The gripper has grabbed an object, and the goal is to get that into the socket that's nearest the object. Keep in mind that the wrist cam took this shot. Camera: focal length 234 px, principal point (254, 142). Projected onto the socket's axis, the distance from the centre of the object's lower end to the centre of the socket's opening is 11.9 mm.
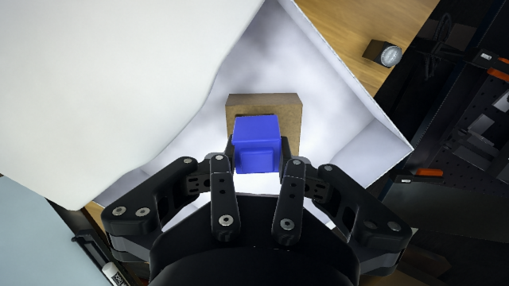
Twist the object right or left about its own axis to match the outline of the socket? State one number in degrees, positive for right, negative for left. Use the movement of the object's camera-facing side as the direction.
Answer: 3

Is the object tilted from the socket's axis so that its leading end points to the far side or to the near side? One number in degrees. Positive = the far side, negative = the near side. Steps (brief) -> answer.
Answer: If it were straight, the object would be seen about 25° from end-on
It's seen about 31° from end-on
Its back end leans 31 - 25 = 6° to the far side, so its leading end points to the near side
=> -6

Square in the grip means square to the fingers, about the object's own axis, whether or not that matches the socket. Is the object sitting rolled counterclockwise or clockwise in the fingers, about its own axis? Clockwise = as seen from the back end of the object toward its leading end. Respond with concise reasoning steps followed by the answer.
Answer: Across its leading end, its midline runs from (237, 132) to (277, 130)
Square in the fingers, that would run from (237, 130) to (277, 132)
So it's rolled about 7° counterclockwise
=> counterclockwise

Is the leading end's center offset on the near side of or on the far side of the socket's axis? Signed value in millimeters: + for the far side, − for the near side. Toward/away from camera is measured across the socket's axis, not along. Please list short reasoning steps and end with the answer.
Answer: Leading end at (257, 131), socket at (255, 130)
Gap along the axis ≈ 11.9 mm
Pushed straight in, it lands at (257, 125)
Its miss has a component of 4.4 px to the near side
Scale that way ≈ 0.97 px/mm
Offset = 4.4 / 0.97 = 4.5 mm
=> -4.5
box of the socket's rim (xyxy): [234, 113, 275, 145]
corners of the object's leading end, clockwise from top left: (235, 116), (277, 113), (277, 144), (239, 146)
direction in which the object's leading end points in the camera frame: [0.01, -0.56, 0.83]
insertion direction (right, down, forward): [0.01, -0.47, 0.88]
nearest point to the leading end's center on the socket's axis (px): (255, 135)
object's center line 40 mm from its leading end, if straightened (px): (257, 154)
